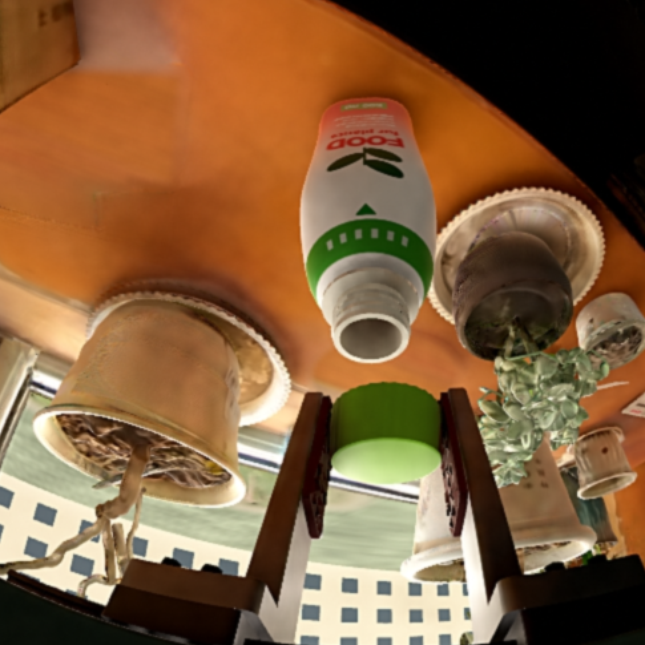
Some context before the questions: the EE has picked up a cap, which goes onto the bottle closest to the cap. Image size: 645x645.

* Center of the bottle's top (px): (371, 339)
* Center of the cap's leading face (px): (385, 413)
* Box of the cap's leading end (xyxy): [330, 381, 439, 439]
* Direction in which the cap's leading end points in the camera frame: [0.02, -0.74, 0.67]
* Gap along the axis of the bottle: 27.1 mm
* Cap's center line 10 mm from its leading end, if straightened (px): (386, 444)
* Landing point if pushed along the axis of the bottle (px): (382, 342)
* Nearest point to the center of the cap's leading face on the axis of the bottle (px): (371, 411)
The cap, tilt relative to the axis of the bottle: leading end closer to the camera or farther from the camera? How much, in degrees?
1° farther
